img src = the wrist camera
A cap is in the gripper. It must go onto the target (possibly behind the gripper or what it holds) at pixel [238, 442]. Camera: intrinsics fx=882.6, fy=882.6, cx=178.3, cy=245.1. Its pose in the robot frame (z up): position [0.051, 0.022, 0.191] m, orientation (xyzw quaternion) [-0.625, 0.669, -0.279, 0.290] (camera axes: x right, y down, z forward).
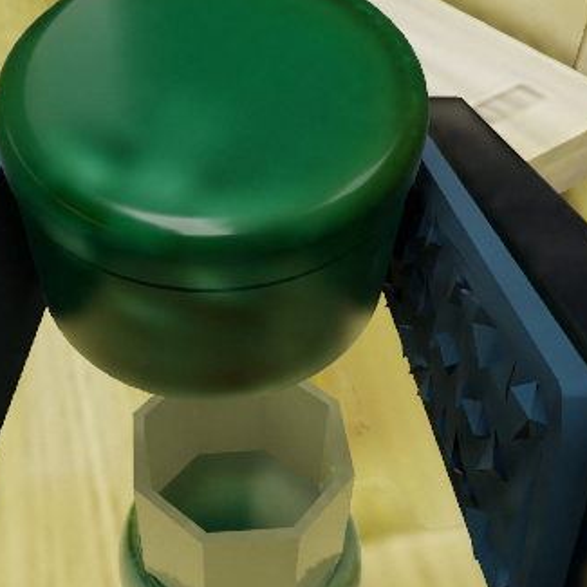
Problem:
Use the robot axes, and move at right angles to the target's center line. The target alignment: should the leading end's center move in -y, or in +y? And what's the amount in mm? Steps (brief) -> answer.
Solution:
Move right ≈ 3.0 mm, along [-0.09, -1.00, 0.00]
Move away from the camera ≈ 0.2 mm, along [1.00, -0.09, 0.00]
y: 3.0 × -1.0 + 0.2 × -0.09 = -3.0 mm
Answer: 3.0 mm -y
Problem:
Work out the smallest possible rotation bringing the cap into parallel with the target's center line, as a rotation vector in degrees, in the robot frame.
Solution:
[0, 10, 0]
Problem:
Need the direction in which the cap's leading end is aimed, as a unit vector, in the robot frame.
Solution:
[0.17, -0.01, -0.99]
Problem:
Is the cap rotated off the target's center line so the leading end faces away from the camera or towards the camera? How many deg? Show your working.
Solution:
If it were straight, the cap would be seen about 47° from end-on
It's seen about 37° from end-on
Its rear end leans 47 - 37 = 10° towards the camera, so its leading end points away from the camera
Answer: 10° away
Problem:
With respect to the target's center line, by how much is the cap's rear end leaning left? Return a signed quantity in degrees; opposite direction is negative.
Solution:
-1
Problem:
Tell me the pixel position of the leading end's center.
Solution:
(210, 250)
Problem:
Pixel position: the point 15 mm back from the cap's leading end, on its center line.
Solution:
(209, 145)
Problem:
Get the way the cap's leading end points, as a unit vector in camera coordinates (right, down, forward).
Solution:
[0.04, 0.61, 0.79]
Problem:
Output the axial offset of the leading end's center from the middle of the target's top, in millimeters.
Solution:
33.1
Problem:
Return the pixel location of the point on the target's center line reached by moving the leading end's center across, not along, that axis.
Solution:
(240, 249)
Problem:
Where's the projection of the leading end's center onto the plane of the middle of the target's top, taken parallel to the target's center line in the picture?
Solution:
(214, 443)
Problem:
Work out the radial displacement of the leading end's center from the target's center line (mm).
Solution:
3.0
